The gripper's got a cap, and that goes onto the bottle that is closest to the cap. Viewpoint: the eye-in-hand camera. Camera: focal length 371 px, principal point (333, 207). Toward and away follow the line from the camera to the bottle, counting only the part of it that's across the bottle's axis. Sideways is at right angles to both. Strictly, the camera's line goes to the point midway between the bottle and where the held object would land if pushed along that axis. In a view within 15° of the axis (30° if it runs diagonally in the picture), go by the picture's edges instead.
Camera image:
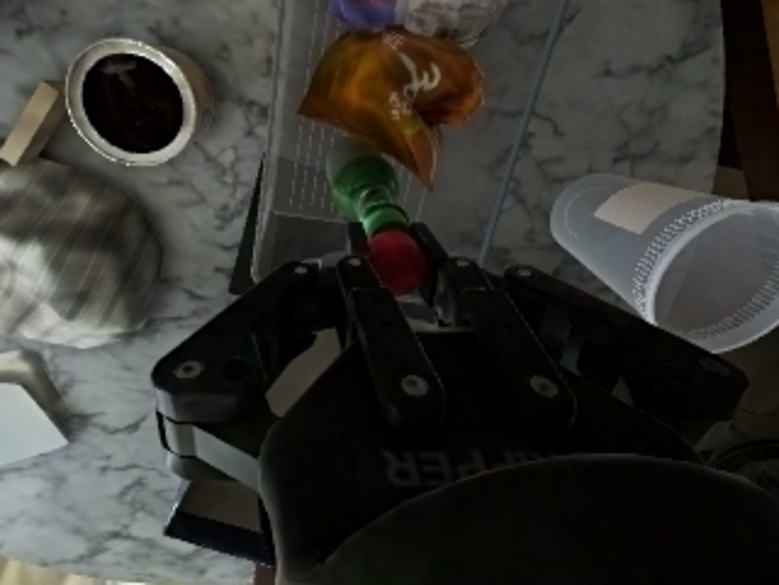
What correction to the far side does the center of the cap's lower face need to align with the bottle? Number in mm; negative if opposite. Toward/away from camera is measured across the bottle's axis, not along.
3.1

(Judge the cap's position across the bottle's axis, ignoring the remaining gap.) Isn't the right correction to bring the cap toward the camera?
No

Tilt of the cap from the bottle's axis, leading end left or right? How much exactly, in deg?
0°

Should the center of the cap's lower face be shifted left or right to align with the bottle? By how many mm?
right, 3.8 mm

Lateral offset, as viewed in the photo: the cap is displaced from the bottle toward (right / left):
Left

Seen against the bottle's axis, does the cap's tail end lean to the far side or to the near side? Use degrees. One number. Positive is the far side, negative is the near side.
0
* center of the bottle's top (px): (392, 241)
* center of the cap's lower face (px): (390, 256)
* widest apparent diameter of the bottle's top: 45 px
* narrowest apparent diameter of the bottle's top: 40 px
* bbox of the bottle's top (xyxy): [370, 220, 414, 261]
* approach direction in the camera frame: [-0.06, -0.33, 0.94]
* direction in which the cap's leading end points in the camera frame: [-0.06, -0.33, 0.94]
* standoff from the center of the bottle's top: 17.2 mm
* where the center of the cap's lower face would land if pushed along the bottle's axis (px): (382, 239)
